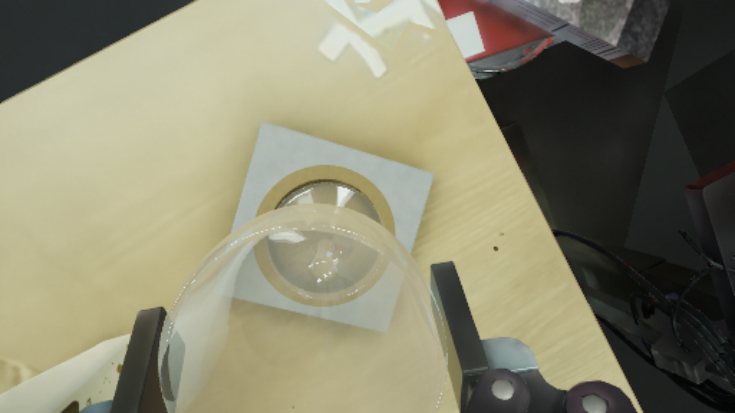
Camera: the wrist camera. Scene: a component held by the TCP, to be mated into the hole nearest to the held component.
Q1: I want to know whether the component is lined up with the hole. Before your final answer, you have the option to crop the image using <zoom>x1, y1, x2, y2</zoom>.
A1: <zoom>210, 93, 530, 413</zoom>
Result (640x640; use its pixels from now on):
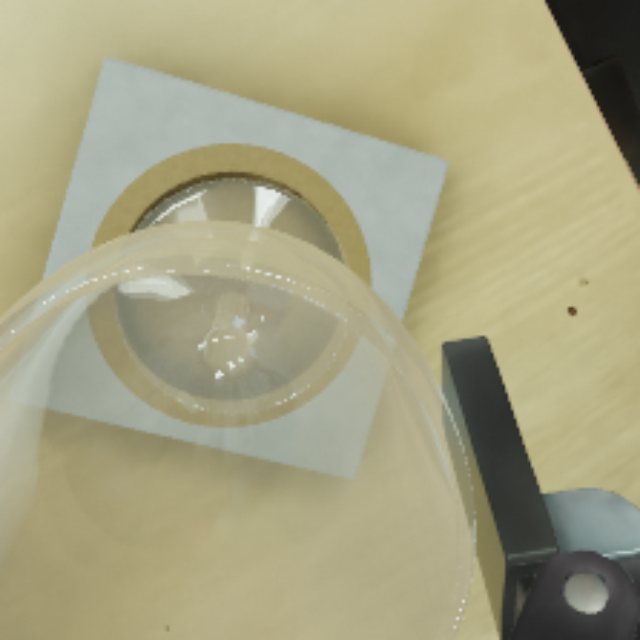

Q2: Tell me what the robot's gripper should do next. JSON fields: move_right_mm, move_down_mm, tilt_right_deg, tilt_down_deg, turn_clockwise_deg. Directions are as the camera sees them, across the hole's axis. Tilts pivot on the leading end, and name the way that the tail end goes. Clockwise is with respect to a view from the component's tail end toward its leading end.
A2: {"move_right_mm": 0.4, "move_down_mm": -1.6, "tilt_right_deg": 8, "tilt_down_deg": 0, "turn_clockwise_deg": 0}
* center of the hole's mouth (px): (232, 287)
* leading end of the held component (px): (234, 297)
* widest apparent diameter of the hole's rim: 232 px
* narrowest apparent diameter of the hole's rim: 226 px
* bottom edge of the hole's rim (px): (232, 400)
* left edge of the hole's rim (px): (114, 290)
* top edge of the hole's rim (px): (231, 171)
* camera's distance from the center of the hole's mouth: 35.4 cm
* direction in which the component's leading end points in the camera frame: [-0.05, -0.09, 0.99]
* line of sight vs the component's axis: 9.4°

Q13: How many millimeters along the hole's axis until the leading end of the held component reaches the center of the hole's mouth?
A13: Can't tell exactly from nearly end-on: about 1 to 37 mm. A look from the side would help.
